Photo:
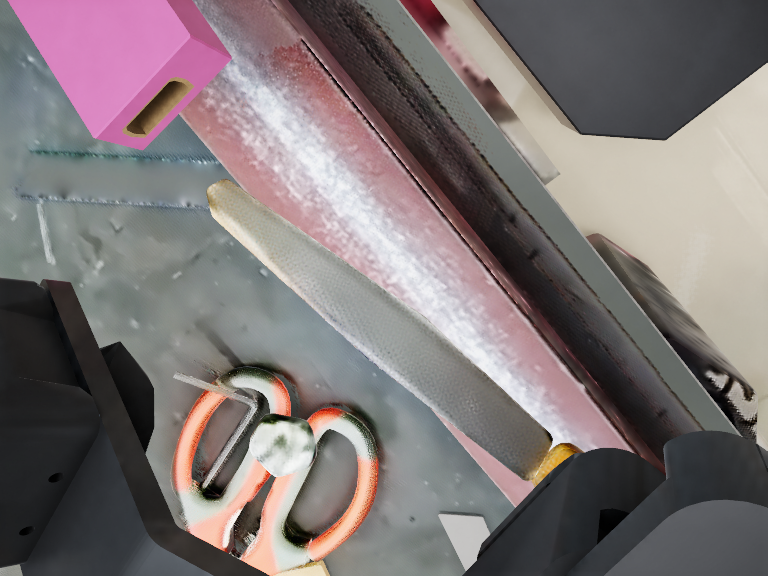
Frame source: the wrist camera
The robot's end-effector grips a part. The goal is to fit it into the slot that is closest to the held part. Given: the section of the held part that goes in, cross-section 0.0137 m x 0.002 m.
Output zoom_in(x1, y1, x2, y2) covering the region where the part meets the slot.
zoom_in(0, 0, 440, 440)
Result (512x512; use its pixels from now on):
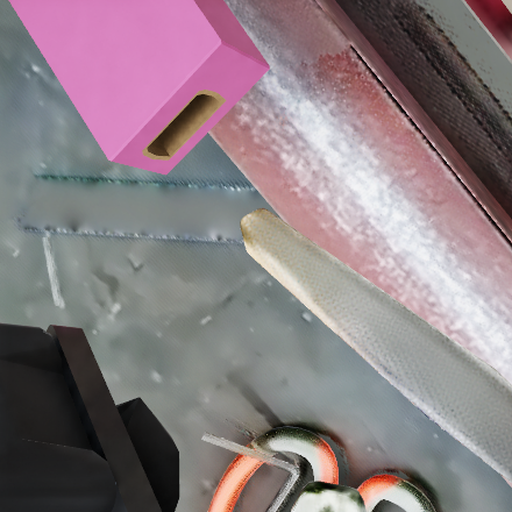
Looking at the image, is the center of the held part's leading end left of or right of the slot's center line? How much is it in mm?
0.2 mm right
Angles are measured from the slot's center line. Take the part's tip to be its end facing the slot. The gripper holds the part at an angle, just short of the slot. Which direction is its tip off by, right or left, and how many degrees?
Left, 16 degrees
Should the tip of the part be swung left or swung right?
It should be swung right.
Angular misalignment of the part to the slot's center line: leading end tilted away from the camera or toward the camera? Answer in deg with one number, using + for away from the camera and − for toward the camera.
1
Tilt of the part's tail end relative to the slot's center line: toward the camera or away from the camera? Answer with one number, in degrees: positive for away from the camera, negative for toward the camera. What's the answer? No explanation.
-1
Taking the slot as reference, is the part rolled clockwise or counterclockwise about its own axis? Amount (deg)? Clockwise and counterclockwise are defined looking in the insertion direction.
10° clockwise
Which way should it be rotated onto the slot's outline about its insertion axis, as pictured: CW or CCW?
CCW
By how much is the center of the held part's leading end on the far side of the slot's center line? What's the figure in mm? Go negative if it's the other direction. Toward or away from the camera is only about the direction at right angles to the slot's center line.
2.0
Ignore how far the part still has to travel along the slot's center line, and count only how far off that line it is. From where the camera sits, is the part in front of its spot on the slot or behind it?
behind
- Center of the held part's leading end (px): [243, 215]
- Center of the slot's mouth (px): [183, 126]
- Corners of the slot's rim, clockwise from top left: [200, 91], [223, 101], [168, 158], [143, 151]
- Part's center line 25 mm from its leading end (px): [327, 285]
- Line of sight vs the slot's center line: 56°
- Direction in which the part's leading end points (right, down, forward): [-0.77, -0.62, 0.17]
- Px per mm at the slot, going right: 4.5
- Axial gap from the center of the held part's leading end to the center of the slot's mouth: 25.1 mm
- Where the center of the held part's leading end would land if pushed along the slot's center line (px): [187, 130]
